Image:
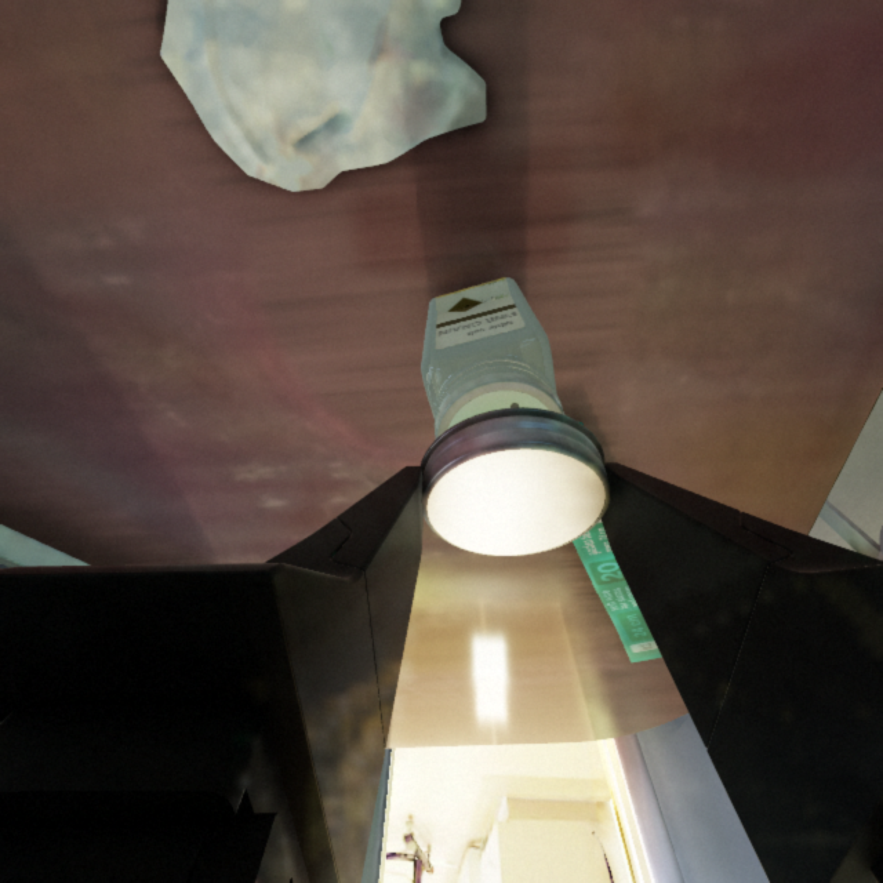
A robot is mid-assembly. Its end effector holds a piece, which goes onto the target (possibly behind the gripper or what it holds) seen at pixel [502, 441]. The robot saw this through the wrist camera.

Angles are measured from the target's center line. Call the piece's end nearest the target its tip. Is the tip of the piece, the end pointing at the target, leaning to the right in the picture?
Yes
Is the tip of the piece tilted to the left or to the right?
The tip is tilted to the right.
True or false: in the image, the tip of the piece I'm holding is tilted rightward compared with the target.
True
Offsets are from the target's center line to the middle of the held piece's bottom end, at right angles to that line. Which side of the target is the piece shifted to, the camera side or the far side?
The camera side, 4.2 mm.
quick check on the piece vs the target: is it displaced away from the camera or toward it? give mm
toward the camera, 4.2 mm
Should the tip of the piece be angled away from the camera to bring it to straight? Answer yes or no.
yes
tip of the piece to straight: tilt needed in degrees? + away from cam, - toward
+12°
